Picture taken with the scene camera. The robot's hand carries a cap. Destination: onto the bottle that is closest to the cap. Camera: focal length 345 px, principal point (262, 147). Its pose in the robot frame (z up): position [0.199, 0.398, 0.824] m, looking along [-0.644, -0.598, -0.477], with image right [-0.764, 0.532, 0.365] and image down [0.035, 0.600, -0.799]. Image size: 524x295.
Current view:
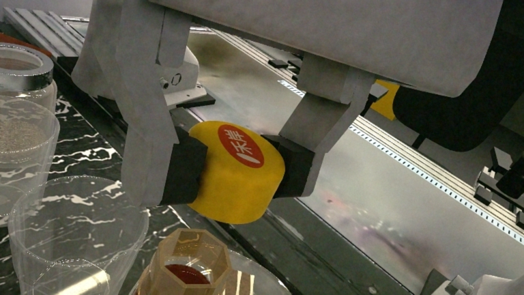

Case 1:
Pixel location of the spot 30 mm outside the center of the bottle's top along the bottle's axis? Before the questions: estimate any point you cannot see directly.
(224, 188)
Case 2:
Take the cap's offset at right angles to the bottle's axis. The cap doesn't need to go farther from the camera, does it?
No, it doesn't.
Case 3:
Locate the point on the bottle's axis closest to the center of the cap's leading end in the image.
(218, 202)
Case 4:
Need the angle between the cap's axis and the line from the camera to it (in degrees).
57°
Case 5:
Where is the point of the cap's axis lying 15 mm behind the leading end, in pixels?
(238, 150)
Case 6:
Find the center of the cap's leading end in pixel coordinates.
(220, 189)
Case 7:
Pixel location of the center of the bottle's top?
(196, 255)
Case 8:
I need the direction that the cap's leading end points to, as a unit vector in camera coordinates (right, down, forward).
[-0.39, 0.82, 0.41]
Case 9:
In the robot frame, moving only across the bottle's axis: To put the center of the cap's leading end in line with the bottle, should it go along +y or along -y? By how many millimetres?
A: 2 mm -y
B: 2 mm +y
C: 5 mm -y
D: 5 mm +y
D
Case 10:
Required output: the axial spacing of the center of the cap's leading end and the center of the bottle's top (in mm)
25 mm
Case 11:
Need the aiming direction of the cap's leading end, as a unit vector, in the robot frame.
[0.06, 0.04, -1.00]
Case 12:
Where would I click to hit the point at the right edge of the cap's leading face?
(265, 208)
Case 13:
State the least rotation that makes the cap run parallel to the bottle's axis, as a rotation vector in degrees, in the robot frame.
[-2, 4, 0]
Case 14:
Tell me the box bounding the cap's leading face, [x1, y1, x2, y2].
[171, 160, 265, 224]
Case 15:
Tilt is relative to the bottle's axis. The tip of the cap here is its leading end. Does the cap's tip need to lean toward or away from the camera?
It needs to lean away from the camera.
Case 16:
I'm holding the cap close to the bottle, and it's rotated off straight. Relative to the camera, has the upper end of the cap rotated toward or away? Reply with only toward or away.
away
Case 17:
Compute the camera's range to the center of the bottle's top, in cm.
12.2 cm
